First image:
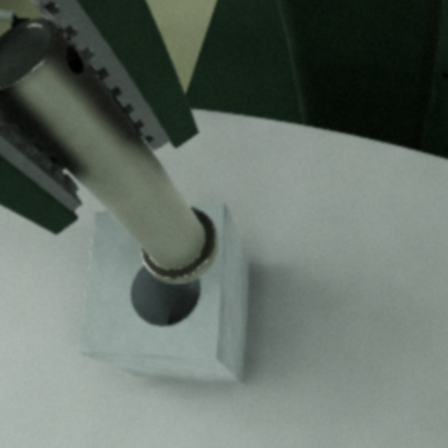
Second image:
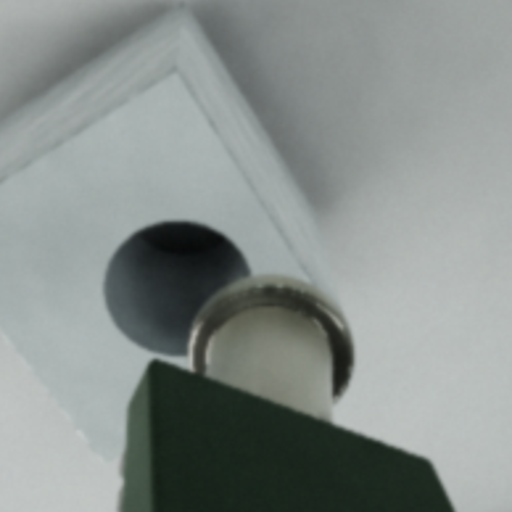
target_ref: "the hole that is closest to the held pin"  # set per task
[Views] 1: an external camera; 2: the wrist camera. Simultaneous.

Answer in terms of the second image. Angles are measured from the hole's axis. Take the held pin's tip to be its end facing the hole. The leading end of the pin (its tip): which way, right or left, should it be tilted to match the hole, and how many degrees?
Left, 4.9°
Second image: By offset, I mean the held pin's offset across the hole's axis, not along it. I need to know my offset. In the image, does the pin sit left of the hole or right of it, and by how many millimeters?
Right of it, 11.6 mm
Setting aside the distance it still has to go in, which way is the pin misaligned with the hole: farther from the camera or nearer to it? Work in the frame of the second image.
Nearer
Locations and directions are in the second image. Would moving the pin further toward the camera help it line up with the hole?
No
